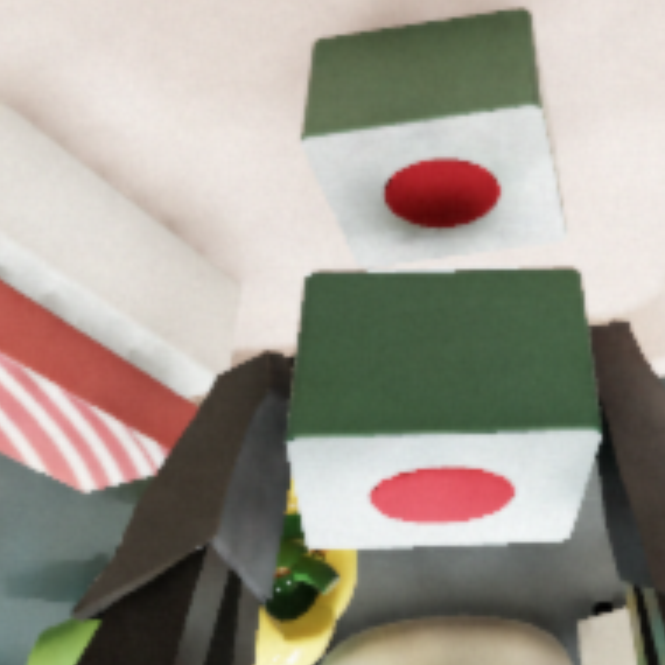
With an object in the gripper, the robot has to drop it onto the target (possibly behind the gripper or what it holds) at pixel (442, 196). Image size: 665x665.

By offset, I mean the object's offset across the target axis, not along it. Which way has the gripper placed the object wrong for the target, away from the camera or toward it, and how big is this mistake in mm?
Away from the camera, 2.9 mm.
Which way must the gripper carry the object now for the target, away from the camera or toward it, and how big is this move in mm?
Toward the camera, 2.9 mm.
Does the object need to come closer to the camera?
Yes.
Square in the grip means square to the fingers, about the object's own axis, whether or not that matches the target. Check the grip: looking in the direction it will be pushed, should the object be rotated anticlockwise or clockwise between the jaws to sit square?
It should be rotated anticlockwise between the jaws.
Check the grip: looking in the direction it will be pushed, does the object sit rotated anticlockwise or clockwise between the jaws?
It sits rotated clockwise between the jaws.
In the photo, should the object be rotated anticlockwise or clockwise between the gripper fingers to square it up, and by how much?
It should be rotated 7° anticlockwise between the fingers.
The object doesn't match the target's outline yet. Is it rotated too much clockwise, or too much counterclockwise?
It's rotated too much clockwise.
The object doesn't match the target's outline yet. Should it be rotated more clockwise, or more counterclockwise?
It should be rotated more counterclockwise.
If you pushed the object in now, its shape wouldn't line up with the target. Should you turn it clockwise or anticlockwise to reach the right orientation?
Turn it anticlockwise.
